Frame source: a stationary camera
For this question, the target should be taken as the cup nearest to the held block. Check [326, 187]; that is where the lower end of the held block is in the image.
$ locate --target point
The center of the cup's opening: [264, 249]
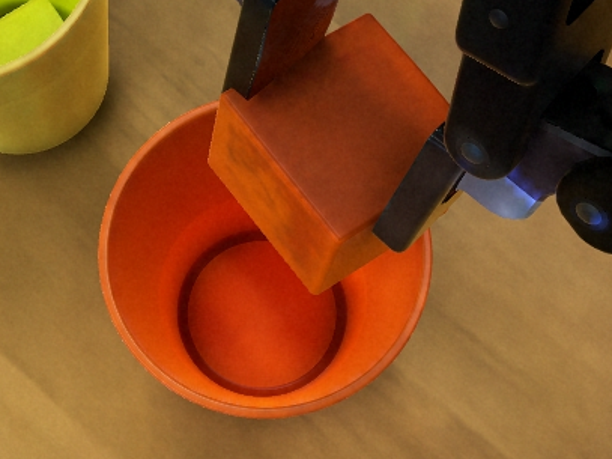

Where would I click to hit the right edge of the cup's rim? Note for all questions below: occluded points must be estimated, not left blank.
[421, 270]
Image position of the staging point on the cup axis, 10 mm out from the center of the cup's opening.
[265, 238]
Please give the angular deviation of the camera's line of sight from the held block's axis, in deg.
30 degrees
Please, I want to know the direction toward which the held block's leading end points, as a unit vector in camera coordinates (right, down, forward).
[-0.12, 0.41, 0.91]
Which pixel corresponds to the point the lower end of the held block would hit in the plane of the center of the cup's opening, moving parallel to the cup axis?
[320, 219]
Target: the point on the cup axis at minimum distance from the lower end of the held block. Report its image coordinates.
[265, 221]
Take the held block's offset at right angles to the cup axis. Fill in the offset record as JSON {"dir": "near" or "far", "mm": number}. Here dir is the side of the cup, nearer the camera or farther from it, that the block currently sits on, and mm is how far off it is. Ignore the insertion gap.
{"dir": "far", "mm": 9}
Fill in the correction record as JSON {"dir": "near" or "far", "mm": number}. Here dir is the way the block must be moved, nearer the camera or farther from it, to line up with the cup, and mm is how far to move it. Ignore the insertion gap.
{"dir": "near", "mm": 9}
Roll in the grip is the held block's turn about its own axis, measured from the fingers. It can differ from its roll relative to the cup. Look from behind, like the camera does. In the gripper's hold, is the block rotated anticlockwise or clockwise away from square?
It's rotated clockwise by 10 degrees.
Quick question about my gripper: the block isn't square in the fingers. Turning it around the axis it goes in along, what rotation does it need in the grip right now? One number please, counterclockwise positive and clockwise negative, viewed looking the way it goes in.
10°
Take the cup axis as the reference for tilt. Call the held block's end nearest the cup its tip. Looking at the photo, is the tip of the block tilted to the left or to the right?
To the left.
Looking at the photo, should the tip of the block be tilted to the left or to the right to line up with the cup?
To the right.
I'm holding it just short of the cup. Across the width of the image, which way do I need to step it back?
To the left.
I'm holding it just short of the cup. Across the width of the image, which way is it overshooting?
To the right.
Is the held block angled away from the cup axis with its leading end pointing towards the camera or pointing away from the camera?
towards
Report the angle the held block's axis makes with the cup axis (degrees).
12 degrees
